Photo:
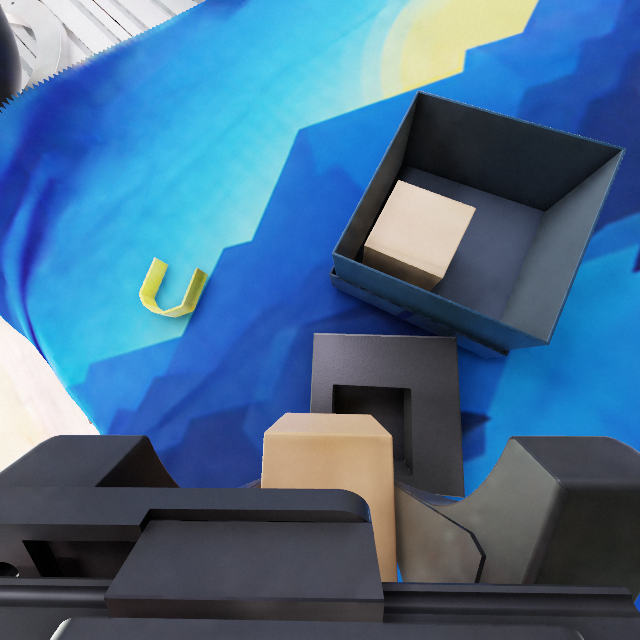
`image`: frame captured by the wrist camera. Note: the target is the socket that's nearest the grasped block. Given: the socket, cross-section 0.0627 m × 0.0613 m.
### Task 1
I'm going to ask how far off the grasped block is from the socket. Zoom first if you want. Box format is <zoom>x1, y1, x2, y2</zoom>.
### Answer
<zoom>170, 320, 470, 620</zoom>
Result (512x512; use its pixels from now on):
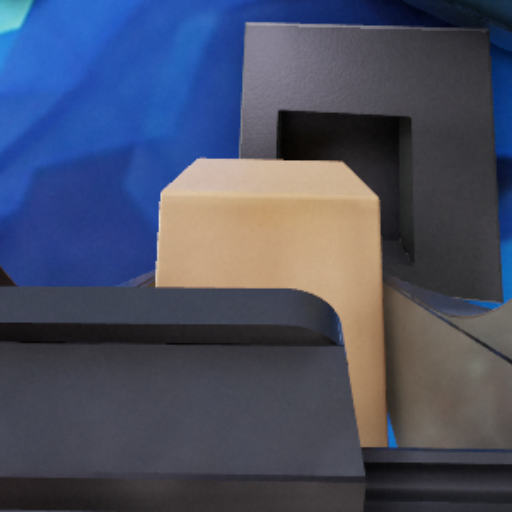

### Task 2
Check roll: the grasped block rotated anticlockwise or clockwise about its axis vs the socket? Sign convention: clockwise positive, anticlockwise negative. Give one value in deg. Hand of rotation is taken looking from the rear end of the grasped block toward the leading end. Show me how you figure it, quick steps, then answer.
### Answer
Across its leading end, its midline runs from [193, 239] to [345, 243]
Matched to the socket, that would run from [193, 236] to [345, 245]
So it's rolled about 2° anticlockwise
=> -2

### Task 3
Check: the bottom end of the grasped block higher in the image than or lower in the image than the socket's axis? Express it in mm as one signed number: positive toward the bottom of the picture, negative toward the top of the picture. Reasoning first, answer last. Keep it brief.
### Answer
Leading end at [269, 241], socket at [342, 184]
Gap along the axis ≈ 31.5 mm
Pushed straight in, it lands at [275, 217]
Its miss has a component of 35.0 px toward the bottom of the picture
Scale that way ≈ 2.35 px/mm
Offset = 35.0 / 2.35 = 14.9 mm
=> 14.9

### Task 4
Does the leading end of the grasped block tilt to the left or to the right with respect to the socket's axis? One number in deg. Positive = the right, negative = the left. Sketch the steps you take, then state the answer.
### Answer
Leading end at [269, 241]
30 mm back along its center line: [268, 272]
If it were straight, that would be at [260, 274]
The difference has a component of 7.9 px to the right
At about 3.12 px/mm, that's 7.9 / 3.12 = 2.5 mm
Its rear end leans asin(2.5 / 30) = 5° that way, so its leading end points to the left
=> -5

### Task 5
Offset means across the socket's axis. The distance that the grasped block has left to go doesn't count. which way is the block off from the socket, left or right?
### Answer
left

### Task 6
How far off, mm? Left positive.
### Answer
30.8 mm

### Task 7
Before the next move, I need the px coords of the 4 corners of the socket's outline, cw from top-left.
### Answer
[277, 109], [411, 116], [414, 266], [272, 253]
